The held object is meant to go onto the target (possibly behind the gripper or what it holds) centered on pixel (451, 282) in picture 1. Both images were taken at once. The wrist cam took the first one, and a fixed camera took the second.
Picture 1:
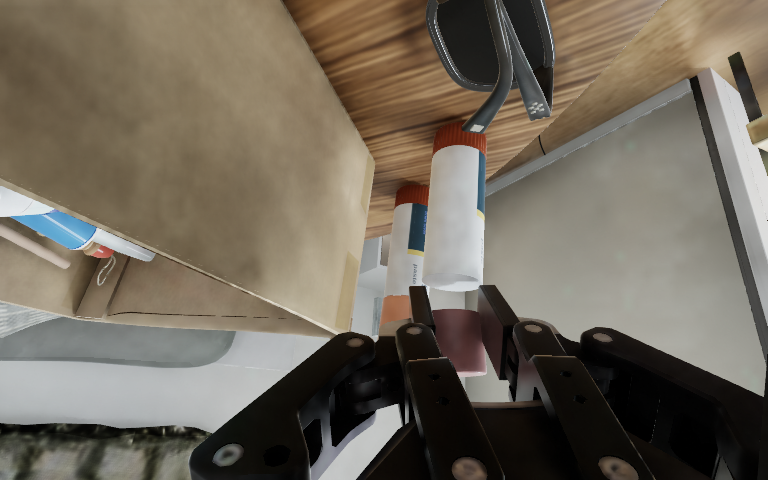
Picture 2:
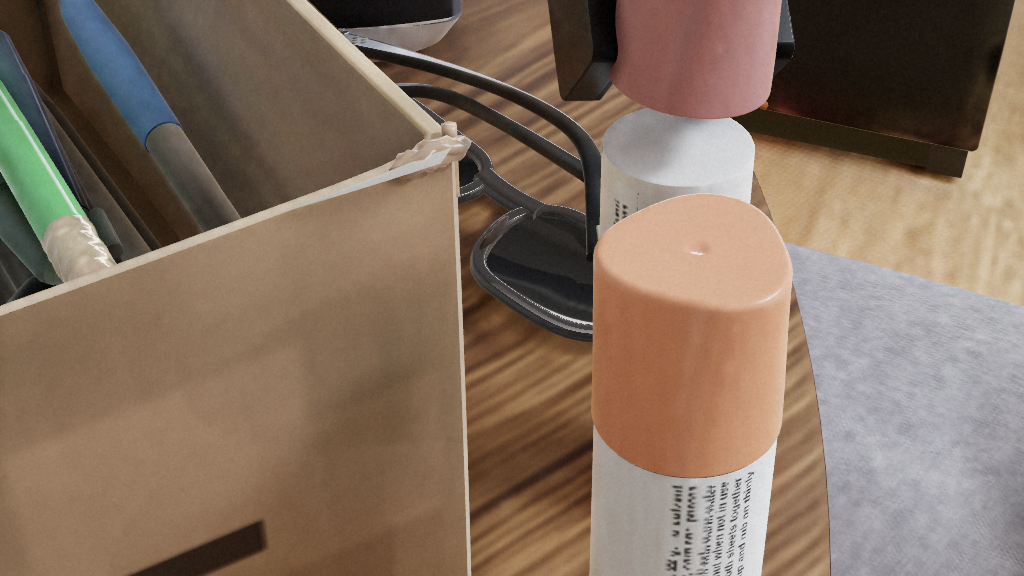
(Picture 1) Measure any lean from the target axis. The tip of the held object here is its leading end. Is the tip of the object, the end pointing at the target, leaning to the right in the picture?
No

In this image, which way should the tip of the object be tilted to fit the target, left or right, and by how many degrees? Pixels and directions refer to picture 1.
Right, 6 degrees

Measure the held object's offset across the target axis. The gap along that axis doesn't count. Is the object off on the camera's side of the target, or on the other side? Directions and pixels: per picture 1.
the other side

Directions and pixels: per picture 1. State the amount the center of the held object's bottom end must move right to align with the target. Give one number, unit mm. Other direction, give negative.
0.0

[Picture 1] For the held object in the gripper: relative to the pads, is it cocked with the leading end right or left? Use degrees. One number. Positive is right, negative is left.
2
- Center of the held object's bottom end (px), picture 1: (449, 316)
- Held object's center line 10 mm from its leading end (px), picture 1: (450, 339)
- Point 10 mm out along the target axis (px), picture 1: (450, 304)
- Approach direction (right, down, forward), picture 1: [0.12, -0.92, 0.38]
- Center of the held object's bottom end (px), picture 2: (688, 79)
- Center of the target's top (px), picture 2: (677, 144)
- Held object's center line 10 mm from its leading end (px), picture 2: (697, 26)
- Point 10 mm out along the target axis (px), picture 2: (680, 94)
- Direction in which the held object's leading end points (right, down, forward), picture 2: [-0.08, 0.82, 0.57]
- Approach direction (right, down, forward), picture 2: [0.01, 0.80, 0.60]
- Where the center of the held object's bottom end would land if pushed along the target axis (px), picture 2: (684, 151)
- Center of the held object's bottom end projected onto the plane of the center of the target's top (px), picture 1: (451, 284)

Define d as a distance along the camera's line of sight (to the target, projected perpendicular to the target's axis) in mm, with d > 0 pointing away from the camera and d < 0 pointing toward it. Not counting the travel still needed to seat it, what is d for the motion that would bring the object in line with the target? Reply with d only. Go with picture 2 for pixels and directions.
2.3

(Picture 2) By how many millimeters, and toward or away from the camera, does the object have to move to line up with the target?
2.3 mm away from the camera.
